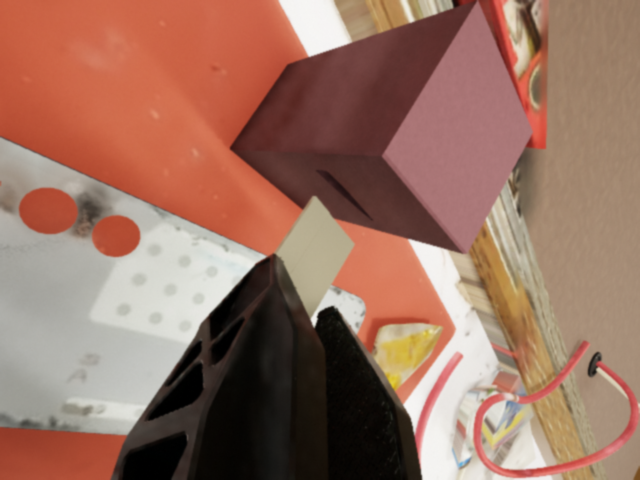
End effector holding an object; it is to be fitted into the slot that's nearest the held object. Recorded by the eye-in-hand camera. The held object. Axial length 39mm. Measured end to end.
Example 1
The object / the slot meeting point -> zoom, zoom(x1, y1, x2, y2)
zoom(200, 120, 400, 320)
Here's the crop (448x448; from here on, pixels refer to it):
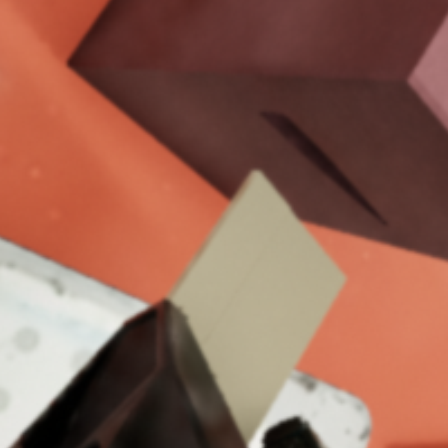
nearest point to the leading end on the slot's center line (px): x=298, y=227
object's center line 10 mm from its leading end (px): x=260, y=295
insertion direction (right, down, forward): [0.52, -0.84, 0.15]

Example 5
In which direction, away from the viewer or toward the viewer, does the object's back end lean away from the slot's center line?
toward

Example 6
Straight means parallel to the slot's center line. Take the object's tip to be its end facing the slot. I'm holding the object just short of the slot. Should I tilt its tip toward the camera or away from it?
Toward the camera.
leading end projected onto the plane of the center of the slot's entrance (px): x=338, y=171
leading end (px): x=303, y=226
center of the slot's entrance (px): x=332, y=172
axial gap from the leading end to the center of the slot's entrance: 7.8 mm
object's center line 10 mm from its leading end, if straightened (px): x=258, y=300
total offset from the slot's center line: 1.7 mm
